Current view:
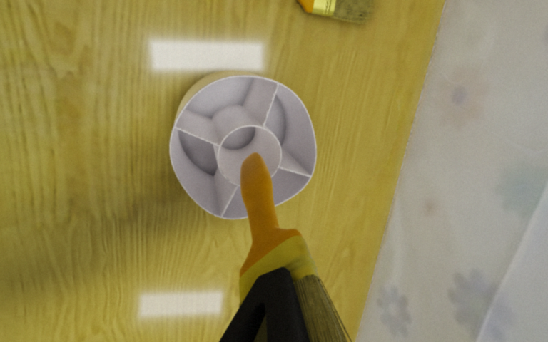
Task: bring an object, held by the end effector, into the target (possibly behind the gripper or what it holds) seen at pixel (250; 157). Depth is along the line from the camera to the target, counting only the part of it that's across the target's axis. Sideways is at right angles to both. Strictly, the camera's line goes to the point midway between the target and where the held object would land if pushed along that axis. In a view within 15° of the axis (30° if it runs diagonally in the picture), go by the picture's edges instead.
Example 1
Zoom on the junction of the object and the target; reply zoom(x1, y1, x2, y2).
zoom(180, 90, 290, 200)
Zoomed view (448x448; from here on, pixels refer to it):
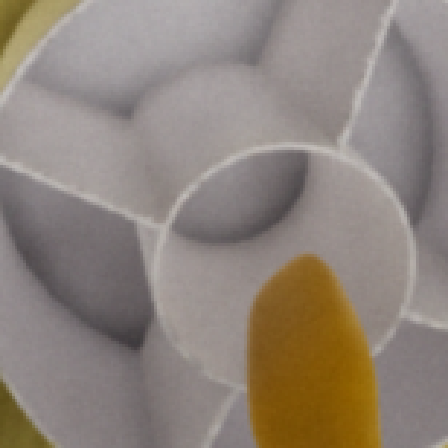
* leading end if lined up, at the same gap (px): [289, 277]
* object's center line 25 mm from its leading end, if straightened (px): [312, 319]
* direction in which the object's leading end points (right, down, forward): [-0.15, -0.44, 0.89]
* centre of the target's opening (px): [287, 273]

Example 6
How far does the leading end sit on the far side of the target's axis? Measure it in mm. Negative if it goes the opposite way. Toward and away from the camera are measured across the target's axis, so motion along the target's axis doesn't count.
-0.3

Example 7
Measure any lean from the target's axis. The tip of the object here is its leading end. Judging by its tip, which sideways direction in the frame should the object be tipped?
Left

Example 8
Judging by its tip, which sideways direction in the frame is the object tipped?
Right
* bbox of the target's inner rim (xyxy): [159, 149, 408, 390]
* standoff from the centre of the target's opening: 2.8 mm
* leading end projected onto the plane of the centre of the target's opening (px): [285, 272]

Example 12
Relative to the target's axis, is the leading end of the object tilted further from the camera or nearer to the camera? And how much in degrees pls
3 degrees nearer

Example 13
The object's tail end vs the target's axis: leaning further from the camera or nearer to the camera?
further
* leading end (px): [288, 276]
